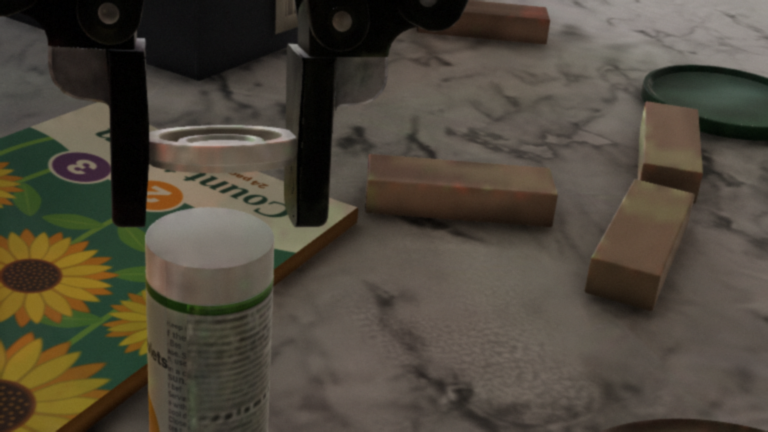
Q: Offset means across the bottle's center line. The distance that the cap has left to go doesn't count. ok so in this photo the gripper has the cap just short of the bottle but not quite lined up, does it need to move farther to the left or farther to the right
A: farther to the left
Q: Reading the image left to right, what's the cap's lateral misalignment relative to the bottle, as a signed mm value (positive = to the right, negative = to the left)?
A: +2.1 mm
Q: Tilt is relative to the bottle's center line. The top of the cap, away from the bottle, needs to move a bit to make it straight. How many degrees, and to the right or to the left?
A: 2° to the right
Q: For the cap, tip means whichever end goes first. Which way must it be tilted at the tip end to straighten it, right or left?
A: left
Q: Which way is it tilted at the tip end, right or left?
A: right
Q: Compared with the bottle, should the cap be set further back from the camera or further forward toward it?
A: Further back
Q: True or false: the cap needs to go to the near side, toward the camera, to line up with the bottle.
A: False
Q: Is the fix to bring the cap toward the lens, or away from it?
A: Away from the lens, 2.1 mm.
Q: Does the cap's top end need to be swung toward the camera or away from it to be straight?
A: The top end needs to be swung toward the camera.
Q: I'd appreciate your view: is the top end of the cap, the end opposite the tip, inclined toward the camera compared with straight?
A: No
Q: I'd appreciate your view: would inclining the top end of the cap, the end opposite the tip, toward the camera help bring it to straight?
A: Yes
